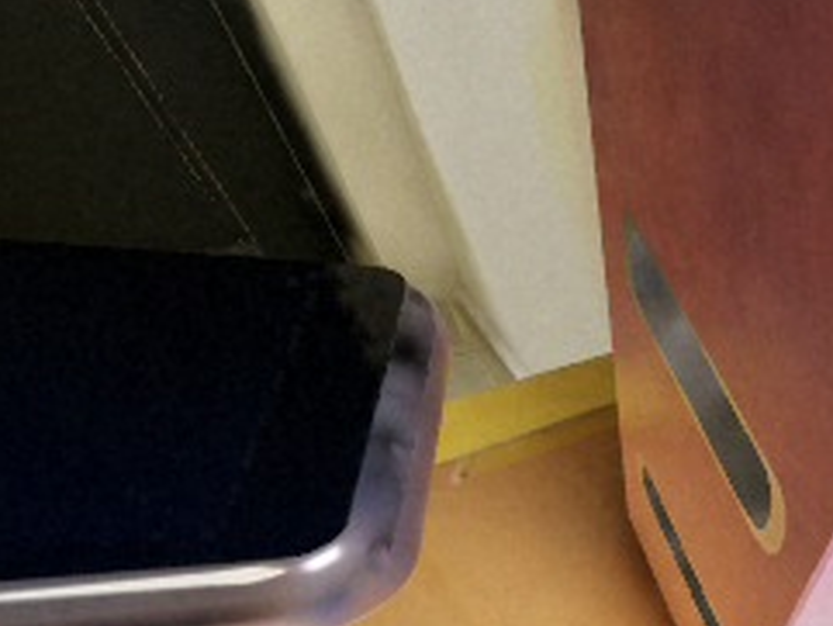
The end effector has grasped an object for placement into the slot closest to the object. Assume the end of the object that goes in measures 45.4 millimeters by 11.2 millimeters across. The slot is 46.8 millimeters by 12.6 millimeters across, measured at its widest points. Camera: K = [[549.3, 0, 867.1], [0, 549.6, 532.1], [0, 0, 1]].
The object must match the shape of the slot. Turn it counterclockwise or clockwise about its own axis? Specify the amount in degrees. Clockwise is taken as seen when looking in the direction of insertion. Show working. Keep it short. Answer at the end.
Across its leading end, its midline runs from (417, 391) to (447, 453)
Matched to the slot, that would run from (416, 395) to (448, 449)
So it's rolled about 6° counterclockwise
So: clockwise, 6 degrees

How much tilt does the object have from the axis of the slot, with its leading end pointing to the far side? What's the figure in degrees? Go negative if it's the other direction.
-11

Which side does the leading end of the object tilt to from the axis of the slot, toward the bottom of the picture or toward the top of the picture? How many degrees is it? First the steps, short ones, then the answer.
Leading end at (433, 424)
20 mm back along its center line: (173, 428)
If it were straight, that would be at (164, 470)
The difference has a component of 44.0 px toward the top of the picture
At about 12.37 px/mm, that's 44.0 / 12.37 = 3.6 mm
Its back end leans asin(3.6 / 20) = 10° that way, so its leading end points toward the bottom of the picture
So: down, 10 degrees

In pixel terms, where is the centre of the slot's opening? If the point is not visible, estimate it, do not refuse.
(692, 375)

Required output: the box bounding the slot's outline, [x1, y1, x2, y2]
[630, 232, 771, 529]

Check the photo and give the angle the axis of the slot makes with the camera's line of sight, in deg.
73 degrees

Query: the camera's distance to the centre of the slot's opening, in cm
7.9 cm

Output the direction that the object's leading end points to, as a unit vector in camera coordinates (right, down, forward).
[0.92, -0.09, 0.37]

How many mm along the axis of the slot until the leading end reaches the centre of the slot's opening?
28.6 mm

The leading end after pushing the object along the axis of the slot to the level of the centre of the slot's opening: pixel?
(693, 379)
